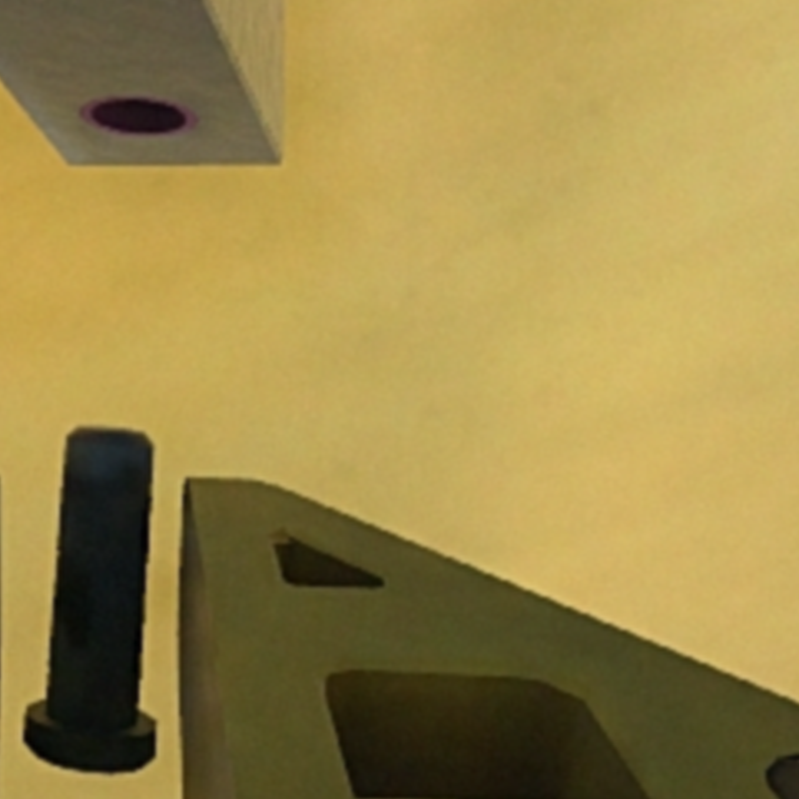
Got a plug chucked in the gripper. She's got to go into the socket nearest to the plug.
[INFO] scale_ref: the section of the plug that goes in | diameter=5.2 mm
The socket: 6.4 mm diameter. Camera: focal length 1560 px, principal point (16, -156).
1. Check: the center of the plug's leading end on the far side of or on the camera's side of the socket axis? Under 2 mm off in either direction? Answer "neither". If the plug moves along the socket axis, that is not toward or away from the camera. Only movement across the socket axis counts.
Camera's side
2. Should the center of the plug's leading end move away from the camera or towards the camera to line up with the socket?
Away
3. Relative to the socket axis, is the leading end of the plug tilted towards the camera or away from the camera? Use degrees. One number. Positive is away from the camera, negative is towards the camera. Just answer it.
-14.4
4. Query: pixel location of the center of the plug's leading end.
(110, 429)
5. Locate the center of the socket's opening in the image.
(138, 117)
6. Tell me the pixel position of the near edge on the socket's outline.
(139, 99)
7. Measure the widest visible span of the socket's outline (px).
97
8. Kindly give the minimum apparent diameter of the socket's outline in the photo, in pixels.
33
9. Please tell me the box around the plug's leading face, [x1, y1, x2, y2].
[66, 423, 155, 435]
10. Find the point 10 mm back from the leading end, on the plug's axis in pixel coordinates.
(97, 619)
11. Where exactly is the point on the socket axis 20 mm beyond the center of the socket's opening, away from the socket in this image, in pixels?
(119, 434)
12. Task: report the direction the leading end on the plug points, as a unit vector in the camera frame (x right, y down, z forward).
[0.09, -0.96, 0.26]
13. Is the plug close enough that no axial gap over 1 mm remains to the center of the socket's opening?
No
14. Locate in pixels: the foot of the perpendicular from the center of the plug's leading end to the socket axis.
(119, 443)
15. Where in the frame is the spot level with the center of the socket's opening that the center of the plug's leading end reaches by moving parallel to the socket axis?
(131, 92)
